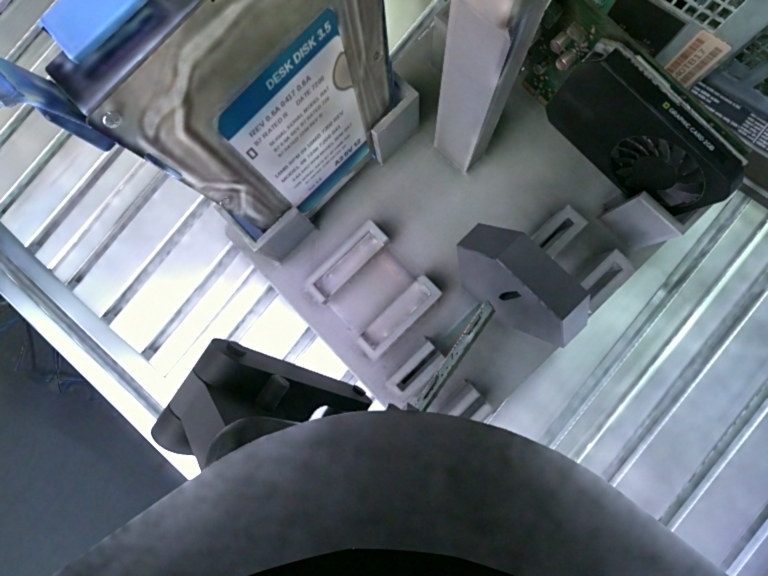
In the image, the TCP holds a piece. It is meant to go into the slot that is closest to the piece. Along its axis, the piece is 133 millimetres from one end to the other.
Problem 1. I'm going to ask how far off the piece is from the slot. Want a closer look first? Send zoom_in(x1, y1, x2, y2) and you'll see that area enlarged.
zoom_in(350, 230, 580, 460)
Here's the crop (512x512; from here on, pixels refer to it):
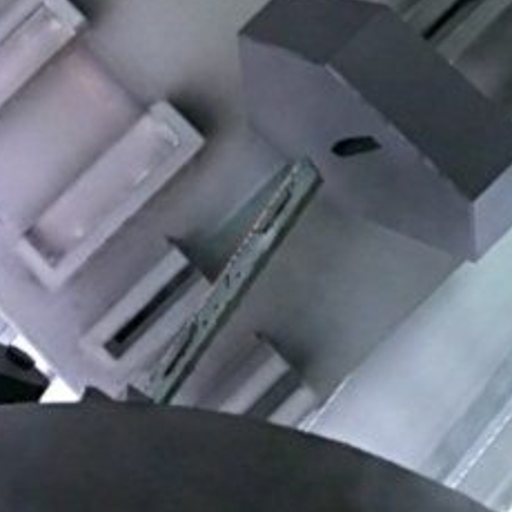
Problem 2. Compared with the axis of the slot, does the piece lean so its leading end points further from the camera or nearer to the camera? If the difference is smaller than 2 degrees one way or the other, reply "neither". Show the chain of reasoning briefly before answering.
If it were straight, the piece would be seen about 80° from end-on
It's seen about 94° from end-on
Its back end leans 94 - 80 = 14° further from the camera, so its leading end points nearer to the camera
Answer: Nearer
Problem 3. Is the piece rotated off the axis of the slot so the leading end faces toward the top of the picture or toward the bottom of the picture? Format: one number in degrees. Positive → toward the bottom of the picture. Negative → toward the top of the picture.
-10
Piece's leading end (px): (313, 165)
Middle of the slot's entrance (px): (351, 146)
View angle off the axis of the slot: 77 degrees
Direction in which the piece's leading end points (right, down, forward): [0.52, -0.84, -0.19]
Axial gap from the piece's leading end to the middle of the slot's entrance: 8.0 mm
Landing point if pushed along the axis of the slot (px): (341, 137)
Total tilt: 18 degrees
